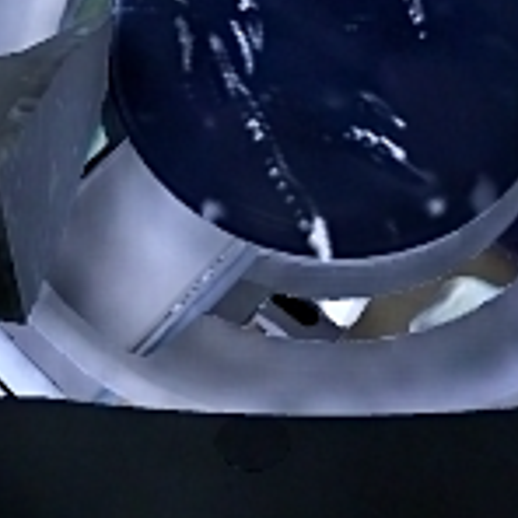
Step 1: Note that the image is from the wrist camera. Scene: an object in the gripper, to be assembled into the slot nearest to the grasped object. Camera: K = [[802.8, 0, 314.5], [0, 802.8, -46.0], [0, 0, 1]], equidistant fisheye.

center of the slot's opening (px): (267, 278)
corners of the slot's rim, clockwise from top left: (225, 225), (329, 307), (310, 331), (205, 247)
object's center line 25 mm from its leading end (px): (303, 265)
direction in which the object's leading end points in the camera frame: [-0.04, 0.57, 0.82]
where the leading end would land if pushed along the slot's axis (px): (300, 288)
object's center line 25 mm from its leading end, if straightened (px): (302, 266)
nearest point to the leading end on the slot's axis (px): (265, 268)
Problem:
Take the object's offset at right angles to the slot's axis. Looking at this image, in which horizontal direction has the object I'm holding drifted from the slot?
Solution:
To the right.
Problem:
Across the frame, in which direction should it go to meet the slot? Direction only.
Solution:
left
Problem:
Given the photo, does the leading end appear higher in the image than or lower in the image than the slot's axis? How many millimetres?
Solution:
lower, 4.1 mm
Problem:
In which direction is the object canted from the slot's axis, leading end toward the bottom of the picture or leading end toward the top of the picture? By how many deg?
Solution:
down, 1°
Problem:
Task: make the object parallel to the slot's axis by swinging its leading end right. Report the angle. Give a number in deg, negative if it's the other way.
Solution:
1
